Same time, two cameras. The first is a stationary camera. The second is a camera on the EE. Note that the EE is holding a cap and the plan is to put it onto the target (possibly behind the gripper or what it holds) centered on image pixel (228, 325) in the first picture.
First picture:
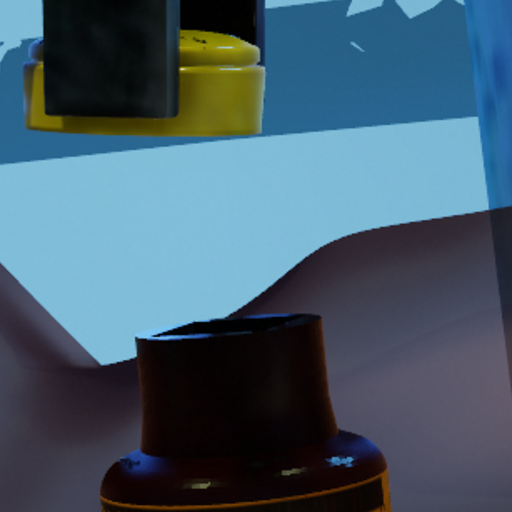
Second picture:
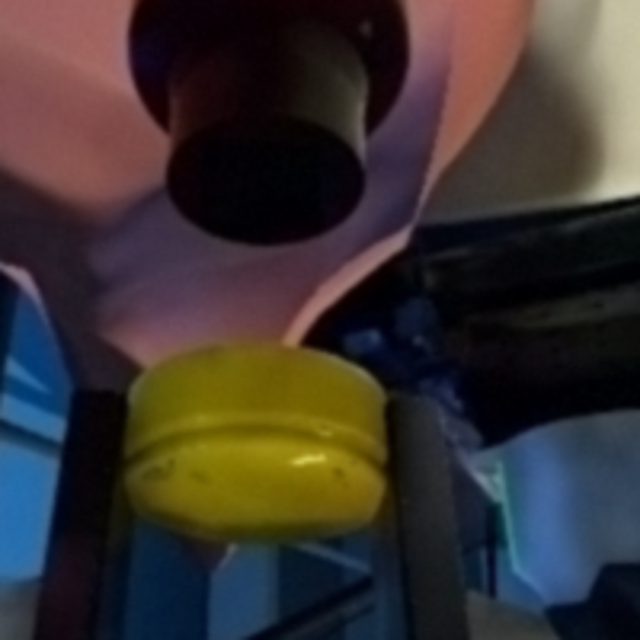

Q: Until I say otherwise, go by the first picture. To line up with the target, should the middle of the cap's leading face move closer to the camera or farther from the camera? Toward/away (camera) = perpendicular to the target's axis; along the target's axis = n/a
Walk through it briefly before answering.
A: The first picture: leading end at (142, 129), target at (228, 325)
The second picture: leading end at (257, 414), target at (265, 188)
Let g be the gap along the axis, d the offset away from the first picture's camera, and s the offset to the right in the first picture
s ≈ -11.0 mm
In the first picture it looks 34.5 mm out along the axis: 1.0 g + 0.1 d = 34.5
In the second picture it looks -0.3 mm across the axis (right is positive): -0.94 d - 0.33 s = -0.3
Solving: g = 34.1 mm, d = 4.2 mm
So: closer
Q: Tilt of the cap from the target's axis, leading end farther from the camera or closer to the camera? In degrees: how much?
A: 2 degrees farther
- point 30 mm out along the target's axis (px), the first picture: (210, 148)
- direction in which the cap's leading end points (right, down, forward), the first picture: [-0.02, 0.99, 0.11]
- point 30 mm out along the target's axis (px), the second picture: (261, 357)
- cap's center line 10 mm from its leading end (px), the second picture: (255, 474)
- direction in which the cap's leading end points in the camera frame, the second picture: [0.03, -0.86, 0.51]
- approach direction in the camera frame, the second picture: [0.02, -0.92, 0.40]
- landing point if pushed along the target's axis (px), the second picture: (262, 232)
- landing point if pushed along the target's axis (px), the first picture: (163, 330)
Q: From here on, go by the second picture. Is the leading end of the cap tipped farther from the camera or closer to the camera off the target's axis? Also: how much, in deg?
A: 7 degrees farther
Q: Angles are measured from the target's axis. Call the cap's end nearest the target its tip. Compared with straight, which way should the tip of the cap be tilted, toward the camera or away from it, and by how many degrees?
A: Toward the camera, 7°
